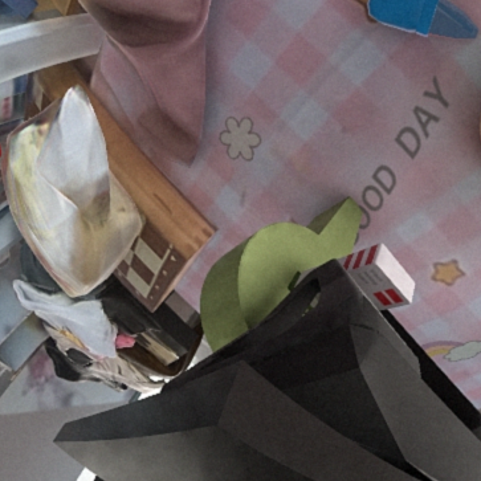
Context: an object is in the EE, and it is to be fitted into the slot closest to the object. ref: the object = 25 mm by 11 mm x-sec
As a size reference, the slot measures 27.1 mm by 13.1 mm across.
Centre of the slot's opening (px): (311, 298)
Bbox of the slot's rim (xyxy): [287, 269, 333, 326]
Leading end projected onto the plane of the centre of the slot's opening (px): (310, 298)
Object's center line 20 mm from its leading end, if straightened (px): (347, 283)
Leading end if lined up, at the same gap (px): (315, 296)

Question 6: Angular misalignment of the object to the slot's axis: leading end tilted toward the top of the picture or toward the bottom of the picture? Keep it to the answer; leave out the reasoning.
Up

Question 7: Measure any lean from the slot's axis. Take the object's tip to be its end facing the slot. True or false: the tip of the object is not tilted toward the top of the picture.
False

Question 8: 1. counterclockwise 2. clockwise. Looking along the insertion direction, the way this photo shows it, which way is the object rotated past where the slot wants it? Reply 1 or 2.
1

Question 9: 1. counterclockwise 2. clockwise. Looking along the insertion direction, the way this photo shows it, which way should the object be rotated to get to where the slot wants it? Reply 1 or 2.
2

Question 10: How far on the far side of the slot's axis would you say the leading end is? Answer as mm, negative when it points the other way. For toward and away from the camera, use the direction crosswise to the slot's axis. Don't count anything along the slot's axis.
-0.4

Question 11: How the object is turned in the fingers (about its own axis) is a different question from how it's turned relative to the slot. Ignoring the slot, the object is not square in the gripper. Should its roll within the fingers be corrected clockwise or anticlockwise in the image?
Clockwise

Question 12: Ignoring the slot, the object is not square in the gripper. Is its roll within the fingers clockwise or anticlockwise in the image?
Anticlockwise

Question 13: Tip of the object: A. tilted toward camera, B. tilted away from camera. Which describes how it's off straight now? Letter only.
B

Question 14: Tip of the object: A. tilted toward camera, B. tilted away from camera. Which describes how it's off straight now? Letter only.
B
